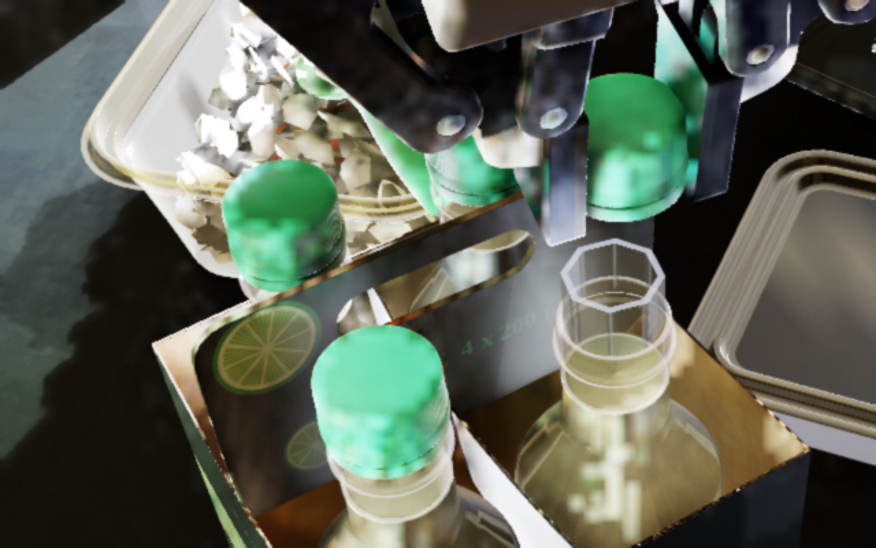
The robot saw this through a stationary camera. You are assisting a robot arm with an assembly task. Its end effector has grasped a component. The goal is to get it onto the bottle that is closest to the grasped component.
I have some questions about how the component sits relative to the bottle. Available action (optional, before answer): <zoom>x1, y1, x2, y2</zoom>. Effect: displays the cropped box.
<zoom>500, 70, 790, 360</zoom>
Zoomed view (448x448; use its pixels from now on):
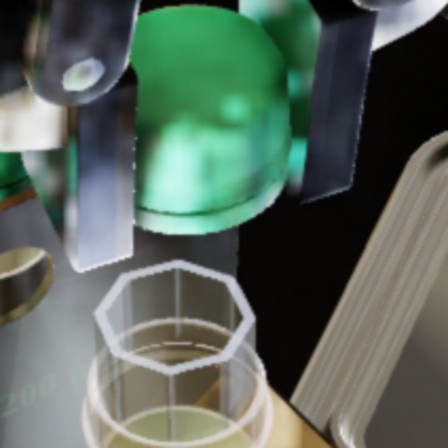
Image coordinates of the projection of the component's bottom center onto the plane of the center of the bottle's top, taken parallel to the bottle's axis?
(191, 246)
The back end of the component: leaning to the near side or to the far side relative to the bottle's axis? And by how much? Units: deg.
Far side, 1°
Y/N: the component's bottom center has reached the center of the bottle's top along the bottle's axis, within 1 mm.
No
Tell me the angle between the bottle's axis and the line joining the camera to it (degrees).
44°
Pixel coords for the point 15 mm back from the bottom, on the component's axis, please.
(185, 79)
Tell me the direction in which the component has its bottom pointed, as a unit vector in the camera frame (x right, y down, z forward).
[0.13, 0.71, 0.69]
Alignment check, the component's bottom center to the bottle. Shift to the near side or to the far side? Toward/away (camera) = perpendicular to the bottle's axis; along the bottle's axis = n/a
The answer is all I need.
Near side
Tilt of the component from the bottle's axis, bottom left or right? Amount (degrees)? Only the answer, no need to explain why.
Right, 2°
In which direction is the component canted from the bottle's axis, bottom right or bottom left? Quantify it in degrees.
Right, 2°
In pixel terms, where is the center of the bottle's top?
(174, 315)
